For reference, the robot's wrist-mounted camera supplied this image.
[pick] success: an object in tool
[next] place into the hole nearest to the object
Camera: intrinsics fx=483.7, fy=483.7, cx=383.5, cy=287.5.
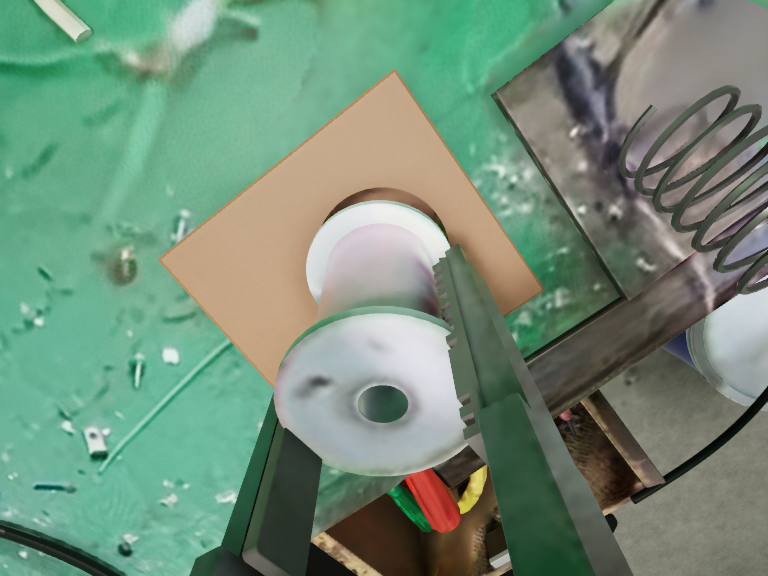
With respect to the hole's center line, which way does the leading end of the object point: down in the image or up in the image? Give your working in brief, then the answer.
Leading end at [380, 269]
50 mm back along its center line: [380, 386]
If it were straight, that would be at [377, 335]
The difference has a component of 53.4 px down in the image
At about 4.73 px/mm, that's 53.4 / 4.73 = 11.3 mm
Its back end leans asin(11.3 / 50) = 13° that way, so its leading end points up in the image
Final answer: up

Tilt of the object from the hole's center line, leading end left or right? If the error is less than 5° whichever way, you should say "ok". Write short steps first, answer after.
Leading end at [380, 269]
50 mm back along its center line: [380, 386]
If it were straight, that would be at [377, 335]
The difference has a component of 2.3 px right
At about 5.17 px/mm, that's 2.3 / 5.17 = 0.4 mm
Its back end leans asin(0.4 / 50) = 0° that way
Final answer: ok

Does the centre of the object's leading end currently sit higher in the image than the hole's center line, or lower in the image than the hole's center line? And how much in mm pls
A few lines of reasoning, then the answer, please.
Leading end at [380, 269], hole at [382, 255]
Gap along the axis ≈ 17.6 mm
Pushed straight in, it lands at [380, 256]
Its miss has a component of 0.8 px down in the image
Scale that way ≈ 3.03 px/mm
Offset = 0.8 / 3.03 = 0.3 mm
Final answer: 0.3 mm lower
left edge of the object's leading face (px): [307, 270]
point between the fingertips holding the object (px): [382, 321]
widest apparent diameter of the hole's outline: 134 px
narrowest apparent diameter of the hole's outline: 130 px
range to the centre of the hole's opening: 15.6 cm
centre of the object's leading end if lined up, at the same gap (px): [382, 268]
